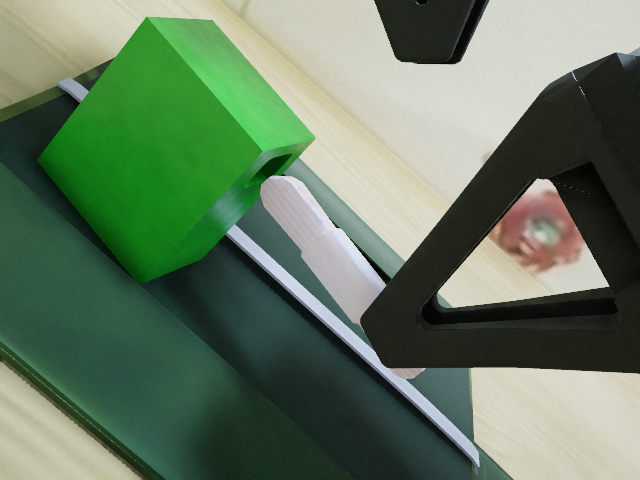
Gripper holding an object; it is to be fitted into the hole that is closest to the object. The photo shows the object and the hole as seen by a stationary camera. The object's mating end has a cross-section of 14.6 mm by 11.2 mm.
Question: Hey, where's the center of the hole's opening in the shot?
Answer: x=268, y=170
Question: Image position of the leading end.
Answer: x=273, y=180
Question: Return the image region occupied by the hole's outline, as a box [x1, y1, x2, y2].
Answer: [241, 152, 295, 189]
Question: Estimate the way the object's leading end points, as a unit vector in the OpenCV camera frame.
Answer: [-0.61, -0.78, 0.12]
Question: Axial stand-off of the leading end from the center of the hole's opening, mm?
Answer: 2.4 mm
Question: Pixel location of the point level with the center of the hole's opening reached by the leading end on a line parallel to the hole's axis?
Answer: x=267, y=173
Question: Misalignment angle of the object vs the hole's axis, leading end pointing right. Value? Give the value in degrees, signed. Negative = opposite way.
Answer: 3
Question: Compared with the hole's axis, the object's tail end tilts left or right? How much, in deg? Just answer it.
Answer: 3° left
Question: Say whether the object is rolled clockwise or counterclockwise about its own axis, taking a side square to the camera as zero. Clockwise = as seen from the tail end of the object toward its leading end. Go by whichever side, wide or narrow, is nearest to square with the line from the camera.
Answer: counterclockwise
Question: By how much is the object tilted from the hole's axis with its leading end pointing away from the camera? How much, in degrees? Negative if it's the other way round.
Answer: -1
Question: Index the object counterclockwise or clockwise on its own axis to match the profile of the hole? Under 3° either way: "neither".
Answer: counterclockwise
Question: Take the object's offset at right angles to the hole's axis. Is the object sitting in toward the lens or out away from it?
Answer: out
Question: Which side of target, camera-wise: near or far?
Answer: Far.
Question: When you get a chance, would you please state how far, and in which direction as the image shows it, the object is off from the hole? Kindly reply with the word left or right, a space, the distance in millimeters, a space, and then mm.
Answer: left 1.0 mm
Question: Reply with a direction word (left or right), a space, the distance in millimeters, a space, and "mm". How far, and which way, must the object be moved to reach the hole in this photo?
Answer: right 1.0 mm
